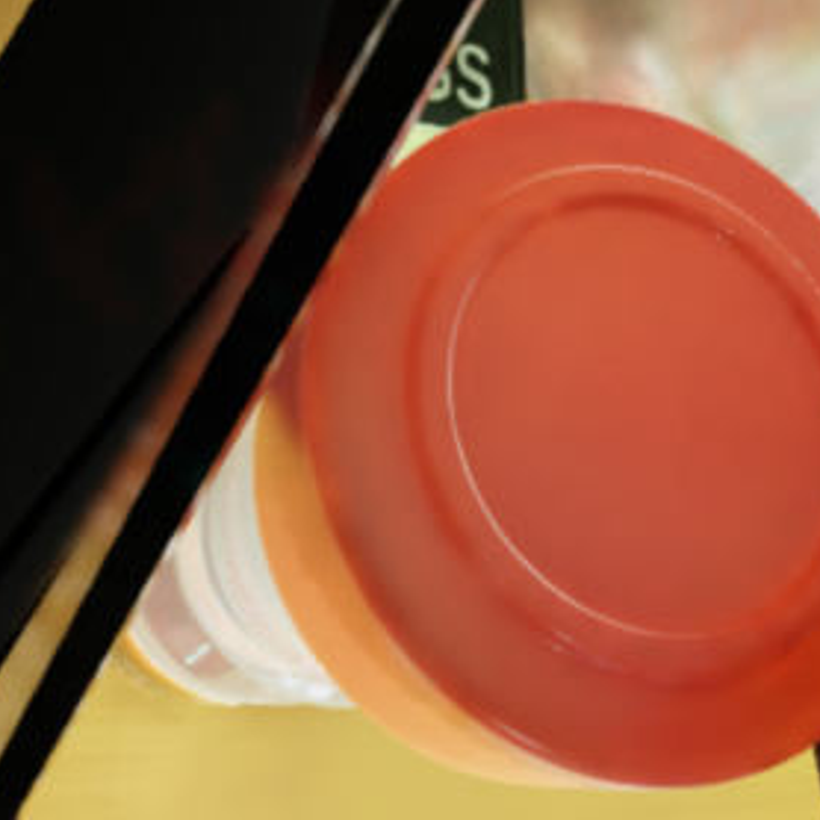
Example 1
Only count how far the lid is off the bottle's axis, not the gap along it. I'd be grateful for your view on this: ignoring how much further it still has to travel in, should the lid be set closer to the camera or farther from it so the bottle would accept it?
farther
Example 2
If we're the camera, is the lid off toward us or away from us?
toward us
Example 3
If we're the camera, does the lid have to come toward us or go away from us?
away from us
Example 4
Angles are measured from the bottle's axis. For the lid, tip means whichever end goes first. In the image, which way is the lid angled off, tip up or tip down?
Tip down
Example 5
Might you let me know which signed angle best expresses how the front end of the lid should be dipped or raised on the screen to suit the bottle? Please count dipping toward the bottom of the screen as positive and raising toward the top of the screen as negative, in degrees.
-7°
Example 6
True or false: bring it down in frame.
False
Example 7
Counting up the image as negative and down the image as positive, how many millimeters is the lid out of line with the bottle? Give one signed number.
+1 mm
